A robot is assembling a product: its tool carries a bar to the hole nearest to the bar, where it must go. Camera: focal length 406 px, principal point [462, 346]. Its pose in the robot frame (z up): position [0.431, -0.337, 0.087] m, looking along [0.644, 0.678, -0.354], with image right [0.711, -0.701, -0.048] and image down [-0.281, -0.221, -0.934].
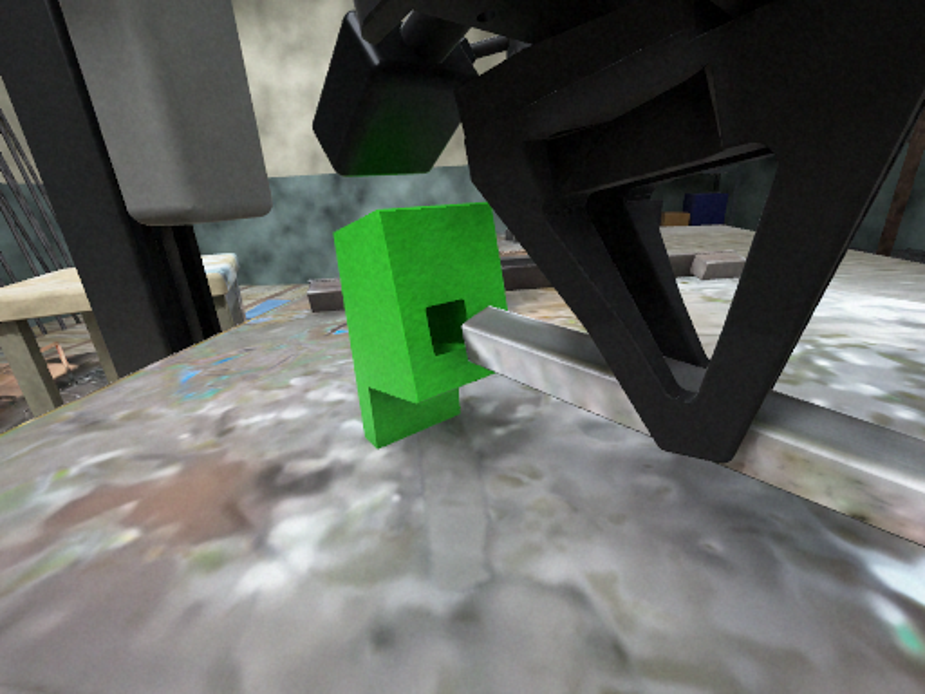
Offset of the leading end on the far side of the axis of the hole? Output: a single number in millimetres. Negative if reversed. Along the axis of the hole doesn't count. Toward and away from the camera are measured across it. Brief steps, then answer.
Leading end at [477, 333], hole at [449, 327]
Gap along the axis ≈ 8.3 mm
Pushed straight in, it lands at [463, 332]
Its miss has a component of 14.0 px farther from the camera
Scale that way ≈ 2.29 px/mm
Offset = 14.0 / 2.29 = 6.1 mm
=> 6.1
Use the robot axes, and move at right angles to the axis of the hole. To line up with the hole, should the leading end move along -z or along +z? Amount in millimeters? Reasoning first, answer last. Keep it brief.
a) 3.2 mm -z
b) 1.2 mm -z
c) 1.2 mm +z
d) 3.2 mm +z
Move down in the image ≈ -1.8 mm, along [-0.28, -0.17, -0.95]
Move farther from the camera ≈ -6.1 mm, along [0.95, -0.17, -0.25]
z: -1.8 × -0.95 + -6.1 × -0.25 = 3.2 mm
=> d
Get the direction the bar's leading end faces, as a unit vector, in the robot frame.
[-0.02, 1.00, 0.08]
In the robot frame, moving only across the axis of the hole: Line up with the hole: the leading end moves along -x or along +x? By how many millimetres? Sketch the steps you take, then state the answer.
Move down in the image ≈ -1.8 mm, along [-0.28, -0.17, -0.95]
Move farther from the camera ≈ -6.1 mm, along [0.95, -0.17, -0.25]
x: -1.8 × -0.28 + -6.1 × 0.95 = -5.3 mm
=> -x, 5.3 mm
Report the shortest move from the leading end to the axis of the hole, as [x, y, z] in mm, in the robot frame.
[-5.3, 1.4, 3.2]
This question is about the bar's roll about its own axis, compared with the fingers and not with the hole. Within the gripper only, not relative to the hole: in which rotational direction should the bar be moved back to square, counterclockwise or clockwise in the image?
Clockwise
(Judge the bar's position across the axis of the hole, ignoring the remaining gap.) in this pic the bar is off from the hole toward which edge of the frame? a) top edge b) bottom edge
b
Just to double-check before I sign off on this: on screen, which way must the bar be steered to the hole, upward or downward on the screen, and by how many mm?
Upward, 1.8 mm
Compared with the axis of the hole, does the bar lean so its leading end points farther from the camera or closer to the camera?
closer
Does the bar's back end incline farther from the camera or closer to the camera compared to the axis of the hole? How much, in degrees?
farther, 12 deg
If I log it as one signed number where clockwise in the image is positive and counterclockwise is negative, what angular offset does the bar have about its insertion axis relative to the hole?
-15°
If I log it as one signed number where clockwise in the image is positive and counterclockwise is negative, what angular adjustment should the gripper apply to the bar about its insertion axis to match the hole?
15°
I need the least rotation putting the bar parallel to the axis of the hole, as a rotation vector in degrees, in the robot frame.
[-16, 0, -8]
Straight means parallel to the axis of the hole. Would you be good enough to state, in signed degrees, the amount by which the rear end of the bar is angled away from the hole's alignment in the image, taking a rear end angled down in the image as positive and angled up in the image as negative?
+14°
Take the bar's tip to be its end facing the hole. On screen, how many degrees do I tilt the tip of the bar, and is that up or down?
14°, down
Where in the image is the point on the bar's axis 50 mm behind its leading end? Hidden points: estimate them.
[615, 382]
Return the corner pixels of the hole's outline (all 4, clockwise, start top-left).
[424, 307], [464, 298], [472, 344], [434, 356]
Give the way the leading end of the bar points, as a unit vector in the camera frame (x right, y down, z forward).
[-0.72, -0.29, 0.64]
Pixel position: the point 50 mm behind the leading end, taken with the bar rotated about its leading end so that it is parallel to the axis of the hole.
[602, 338]
